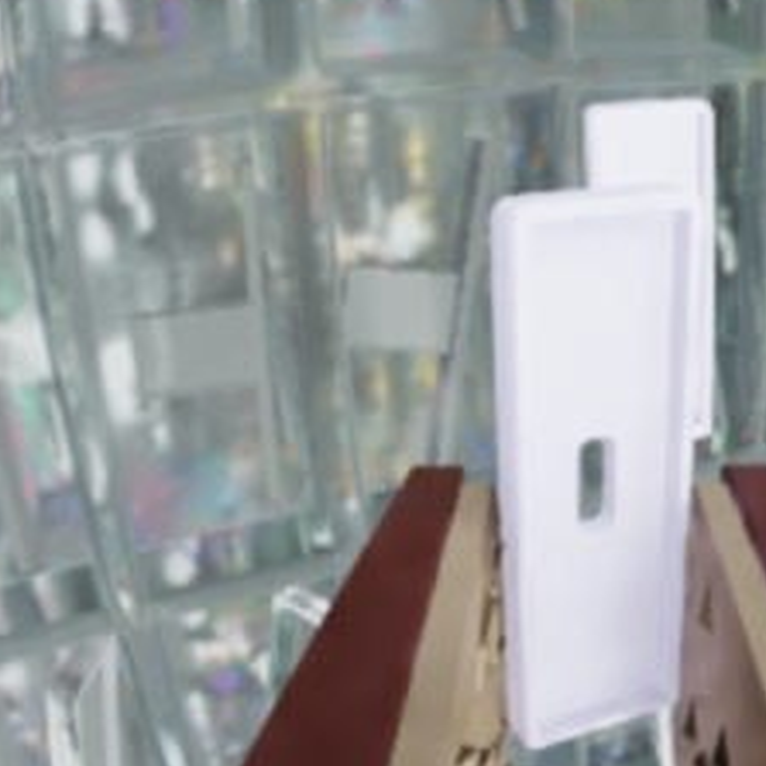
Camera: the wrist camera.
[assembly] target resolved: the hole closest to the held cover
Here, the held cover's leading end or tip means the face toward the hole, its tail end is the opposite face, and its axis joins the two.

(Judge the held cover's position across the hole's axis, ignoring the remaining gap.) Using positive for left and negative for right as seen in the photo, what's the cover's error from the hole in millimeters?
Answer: +4.4 mm

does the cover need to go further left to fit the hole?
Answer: no

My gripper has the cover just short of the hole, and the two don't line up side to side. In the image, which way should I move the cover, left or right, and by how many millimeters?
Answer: Right, 4.4 mm
